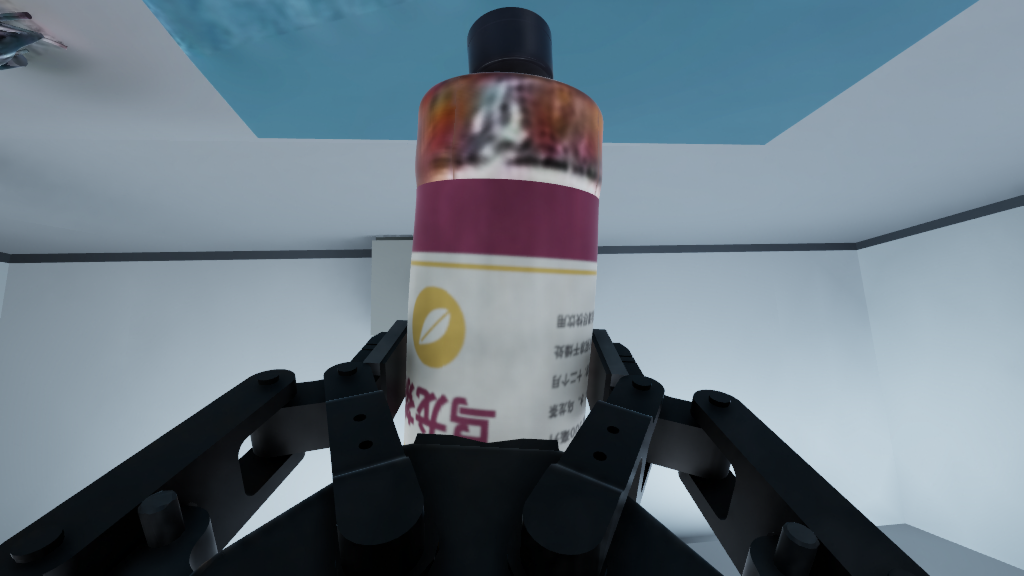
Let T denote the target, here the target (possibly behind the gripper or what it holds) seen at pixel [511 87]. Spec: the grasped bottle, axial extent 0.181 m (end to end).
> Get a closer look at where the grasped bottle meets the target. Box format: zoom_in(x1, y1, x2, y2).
zoom_in(200, 0, 750, 550)
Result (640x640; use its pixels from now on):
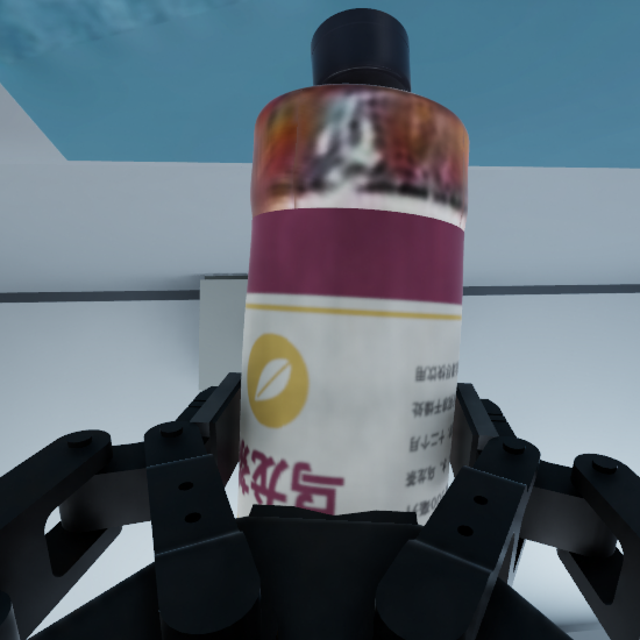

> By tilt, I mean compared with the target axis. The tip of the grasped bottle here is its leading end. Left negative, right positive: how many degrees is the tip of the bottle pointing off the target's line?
6°

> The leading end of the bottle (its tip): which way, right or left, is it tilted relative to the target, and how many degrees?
Right, 6°

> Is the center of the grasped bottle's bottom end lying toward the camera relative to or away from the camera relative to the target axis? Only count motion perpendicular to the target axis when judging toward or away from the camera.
toward

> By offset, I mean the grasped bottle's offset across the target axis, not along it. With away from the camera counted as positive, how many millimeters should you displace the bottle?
3.0 mm

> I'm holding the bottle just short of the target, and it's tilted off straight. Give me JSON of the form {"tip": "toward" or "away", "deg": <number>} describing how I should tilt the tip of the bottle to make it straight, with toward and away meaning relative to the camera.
{"tip": "away", "deg": 12}

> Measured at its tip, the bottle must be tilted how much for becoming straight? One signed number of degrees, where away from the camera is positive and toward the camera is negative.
+12°
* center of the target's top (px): (362, 102)
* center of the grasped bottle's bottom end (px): (362, 126)
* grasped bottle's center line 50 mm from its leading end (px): (353, 293)
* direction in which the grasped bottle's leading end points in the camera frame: [0.06, -1.00, -0.06]
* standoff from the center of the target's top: 10.1 mm
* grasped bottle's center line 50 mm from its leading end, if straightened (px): (369, 288)
